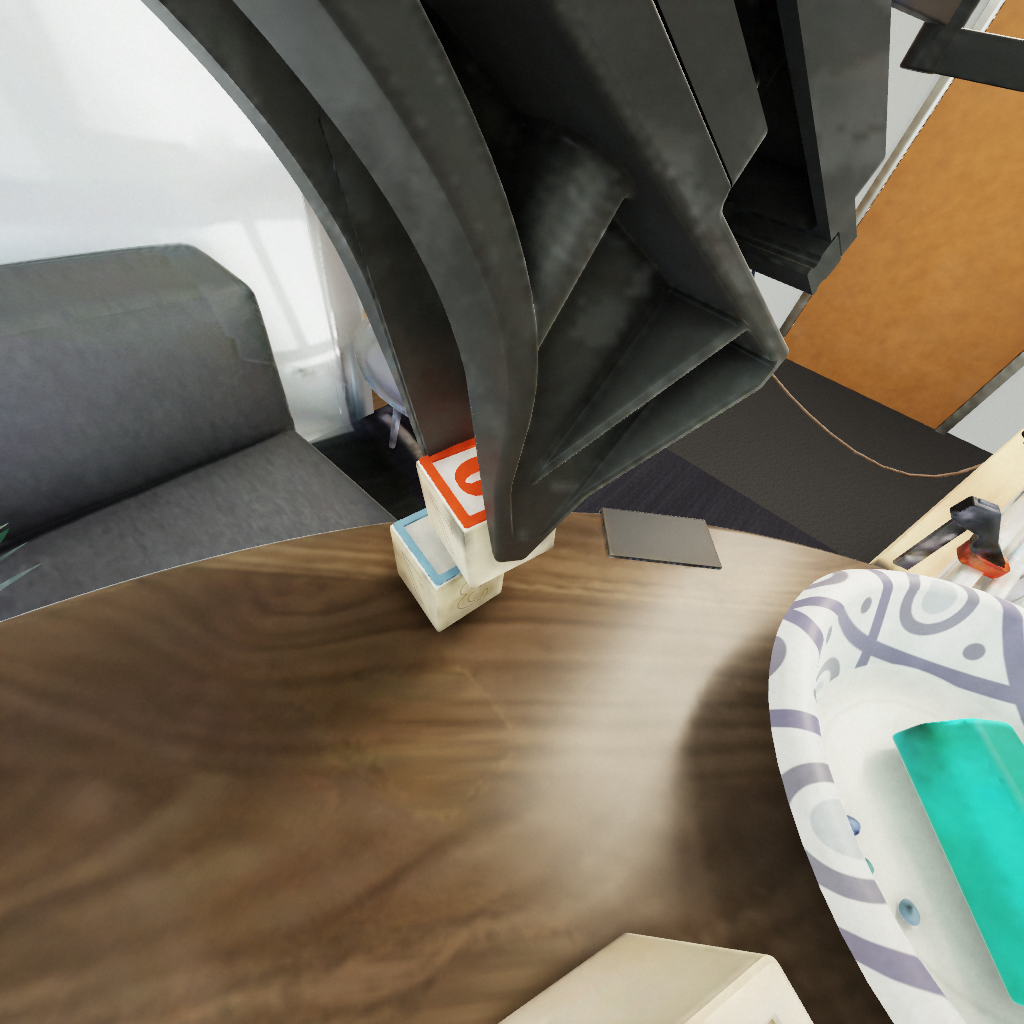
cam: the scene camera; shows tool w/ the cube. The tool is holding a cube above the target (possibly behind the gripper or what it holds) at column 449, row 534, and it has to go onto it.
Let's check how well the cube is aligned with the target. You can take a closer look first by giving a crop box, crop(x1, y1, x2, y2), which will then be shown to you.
crop(310, 360, 670, 720)
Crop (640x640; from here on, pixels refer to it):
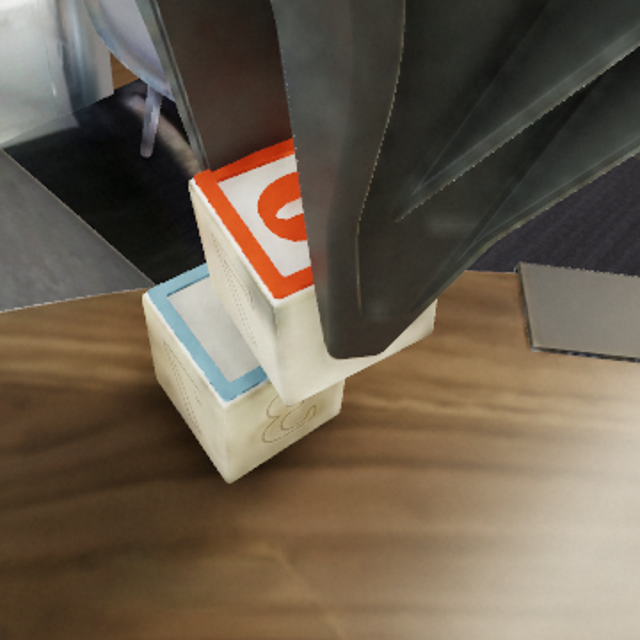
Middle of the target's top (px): (247, 310)
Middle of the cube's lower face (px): (321, 311)
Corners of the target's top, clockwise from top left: (141, 289), (265, 234), (352, 331), (224, 401)
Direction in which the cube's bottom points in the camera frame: [-0.04, 0.64, 0.77]
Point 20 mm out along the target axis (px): (252, 236)
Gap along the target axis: 4.1 mm
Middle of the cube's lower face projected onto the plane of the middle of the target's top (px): (318, 324)
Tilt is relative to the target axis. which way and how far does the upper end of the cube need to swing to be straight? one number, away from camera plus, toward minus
+2.0°
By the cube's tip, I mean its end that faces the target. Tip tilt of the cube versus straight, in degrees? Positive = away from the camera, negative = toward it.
+2.0°
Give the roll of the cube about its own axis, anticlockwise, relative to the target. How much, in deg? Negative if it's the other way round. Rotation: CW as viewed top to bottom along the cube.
-6.1
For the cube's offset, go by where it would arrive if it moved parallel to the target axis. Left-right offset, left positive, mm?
-13.5 mm
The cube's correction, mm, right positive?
-13.5 mm
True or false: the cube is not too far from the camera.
True
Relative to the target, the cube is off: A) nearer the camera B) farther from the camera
A
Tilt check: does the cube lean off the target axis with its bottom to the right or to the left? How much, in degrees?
6.0° right
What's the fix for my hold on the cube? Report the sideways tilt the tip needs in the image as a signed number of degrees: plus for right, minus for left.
-6.0°
